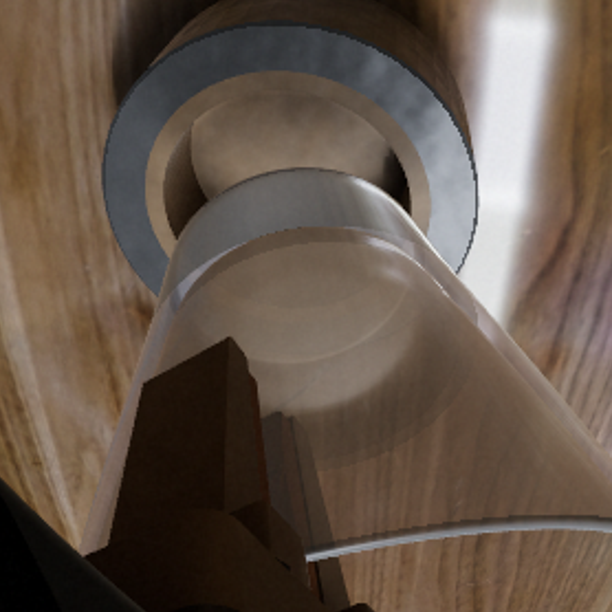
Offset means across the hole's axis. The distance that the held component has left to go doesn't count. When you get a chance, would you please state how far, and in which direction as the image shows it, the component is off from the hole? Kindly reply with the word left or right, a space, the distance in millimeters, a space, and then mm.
right 7 mm
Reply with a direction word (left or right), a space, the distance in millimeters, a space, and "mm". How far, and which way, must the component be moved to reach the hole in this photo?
left 7 mm
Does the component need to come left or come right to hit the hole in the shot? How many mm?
Left, 7 mm
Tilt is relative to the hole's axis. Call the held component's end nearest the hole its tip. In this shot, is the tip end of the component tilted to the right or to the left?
It's tilted to the left.
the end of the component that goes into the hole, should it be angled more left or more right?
right
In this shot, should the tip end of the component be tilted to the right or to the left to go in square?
It should be tilted to the right.
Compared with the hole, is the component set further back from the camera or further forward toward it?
Further forward
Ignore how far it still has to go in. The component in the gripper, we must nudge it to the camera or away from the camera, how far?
Away from the camera, 7 mm.
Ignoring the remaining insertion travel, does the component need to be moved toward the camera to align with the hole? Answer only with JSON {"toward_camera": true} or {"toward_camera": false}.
{"toward_camera": false}
